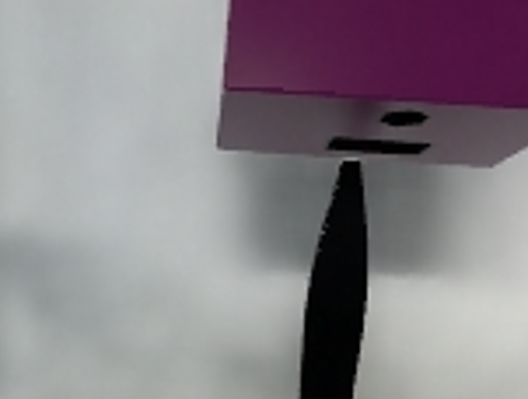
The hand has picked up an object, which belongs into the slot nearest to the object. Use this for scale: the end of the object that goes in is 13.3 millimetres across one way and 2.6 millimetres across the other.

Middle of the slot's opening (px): [376, 146]
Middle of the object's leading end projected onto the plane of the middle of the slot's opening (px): [352, 149]
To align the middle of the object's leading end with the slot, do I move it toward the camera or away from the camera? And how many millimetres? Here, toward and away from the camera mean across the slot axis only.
Unclear from this view: probably between 6.0 mm toward and 5.0 mm away. I'd look again from closer, or from another side.
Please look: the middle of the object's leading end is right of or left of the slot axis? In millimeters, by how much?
Left, 4.6 mm
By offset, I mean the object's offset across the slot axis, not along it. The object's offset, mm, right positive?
-4.6 mm
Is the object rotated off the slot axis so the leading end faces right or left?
Left
